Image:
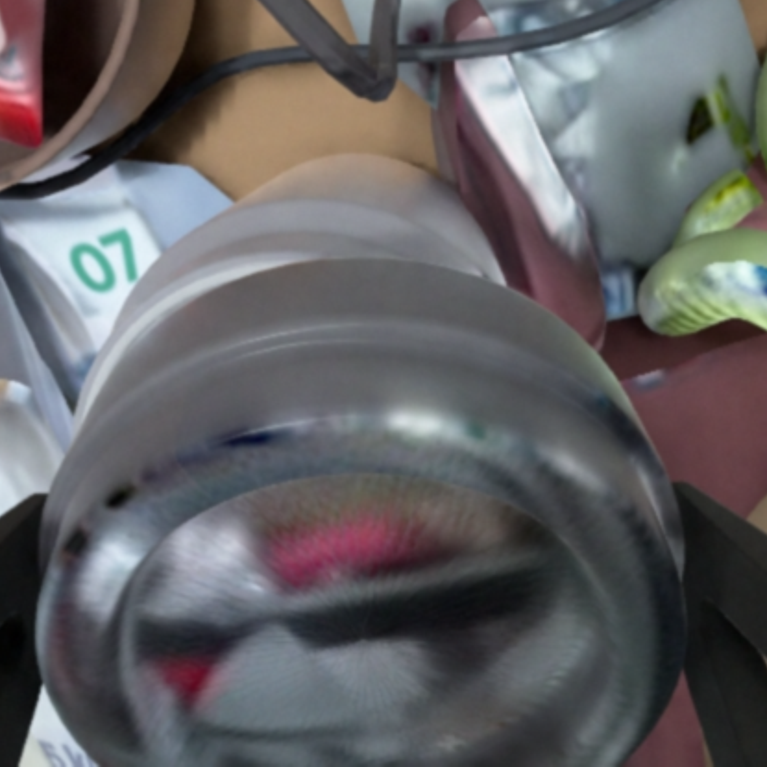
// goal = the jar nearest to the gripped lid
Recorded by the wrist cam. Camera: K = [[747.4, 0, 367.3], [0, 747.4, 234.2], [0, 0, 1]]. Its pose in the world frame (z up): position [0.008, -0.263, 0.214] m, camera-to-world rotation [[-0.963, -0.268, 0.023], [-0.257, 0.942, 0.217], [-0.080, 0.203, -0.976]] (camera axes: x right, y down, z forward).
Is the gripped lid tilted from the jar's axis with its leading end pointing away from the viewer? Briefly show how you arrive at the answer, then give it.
If it were straight, the gripped lid would be seen about 32° from end-on
It's seen about 44° from end-on
Its back end leans 44 - 32 = 12° away from the viewer, so its leading end points toward the viewer
Answer: no
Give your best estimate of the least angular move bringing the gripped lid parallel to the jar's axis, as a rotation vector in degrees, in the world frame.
[11, 8, 0]
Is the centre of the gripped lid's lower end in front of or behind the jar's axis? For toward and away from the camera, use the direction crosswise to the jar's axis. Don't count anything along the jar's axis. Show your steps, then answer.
Leading end at (362, 503), jar at (295, 480)
Gap along the axis ≈ 13.4 mm
Pushed straight on, it lands at (368, 459)
Its miss has a component of 38.3 px toward the viewer
Scale that way ≈ 5.3 px/mm
Offset = 38.3 / 5.3 = 7.2 mm
Answer: in front
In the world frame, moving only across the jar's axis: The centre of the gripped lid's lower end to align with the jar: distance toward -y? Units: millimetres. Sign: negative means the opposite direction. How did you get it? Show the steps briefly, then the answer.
Move to the right ≈ -11.4 mm, along [-1.00, -0.03, 0.00]
Move away from the viewer ≈ 7.2 mm, along [-0.03, 1.00, 0.00]
y: -11.4 × -0.03 + 7.2 × 1.0 = 7.5 mm
Answer: -7.5
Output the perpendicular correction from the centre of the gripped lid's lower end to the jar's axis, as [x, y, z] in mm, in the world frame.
[11.2, 7.5, 0.0]
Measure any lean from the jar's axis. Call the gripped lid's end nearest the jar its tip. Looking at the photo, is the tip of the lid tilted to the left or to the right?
To the left.
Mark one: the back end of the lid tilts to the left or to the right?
right
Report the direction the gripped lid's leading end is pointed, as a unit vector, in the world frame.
[0.14, -0.19, -0.97]
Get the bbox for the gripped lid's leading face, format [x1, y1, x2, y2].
[81, 253, 640, 687]
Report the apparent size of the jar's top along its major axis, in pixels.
466
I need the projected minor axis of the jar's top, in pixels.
414
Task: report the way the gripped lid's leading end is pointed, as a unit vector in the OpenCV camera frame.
[-0.01, -0.41, 0.91]
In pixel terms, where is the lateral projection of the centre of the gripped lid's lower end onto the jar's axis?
(279, 525)
